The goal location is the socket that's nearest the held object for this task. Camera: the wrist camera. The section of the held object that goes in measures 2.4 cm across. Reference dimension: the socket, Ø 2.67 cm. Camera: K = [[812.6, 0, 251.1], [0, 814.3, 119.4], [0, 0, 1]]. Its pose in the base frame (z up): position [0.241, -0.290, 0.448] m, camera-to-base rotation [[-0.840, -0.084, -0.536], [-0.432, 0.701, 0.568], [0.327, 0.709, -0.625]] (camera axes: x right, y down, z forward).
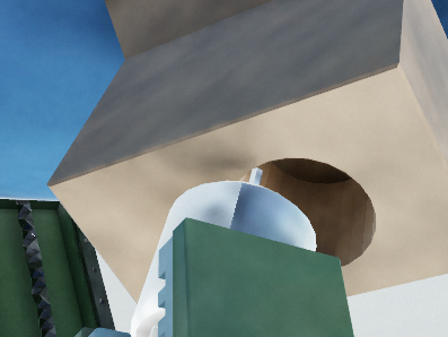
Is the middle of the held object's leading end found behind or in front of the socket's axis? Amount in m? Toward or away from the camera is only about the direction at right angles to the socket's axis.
In front, 0.010 m
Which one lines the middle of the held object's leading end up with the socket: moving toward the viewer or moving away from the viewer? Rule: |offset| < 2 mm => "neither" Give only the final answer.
Away
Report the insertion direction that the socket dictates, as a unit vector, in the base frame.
[-0.54, 0.00, -0.84]
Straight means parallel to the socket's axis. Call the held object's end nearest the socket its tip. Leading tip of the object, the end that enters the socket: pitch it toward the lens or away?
Away
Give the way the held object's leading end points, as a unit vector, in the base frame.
[-0.49, -0.13, -0.86]
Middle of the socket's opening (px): (301, 217)
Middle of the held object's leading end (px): (257, 171)
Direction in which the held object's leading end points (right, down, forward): [0.18, -0.66, 0.73]
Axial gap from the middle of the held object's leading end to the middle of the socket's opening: 0.002 m
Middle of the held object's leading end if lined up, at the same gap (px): (300, 225)
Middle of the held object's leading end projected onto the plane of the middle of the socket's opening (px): (259, 164)
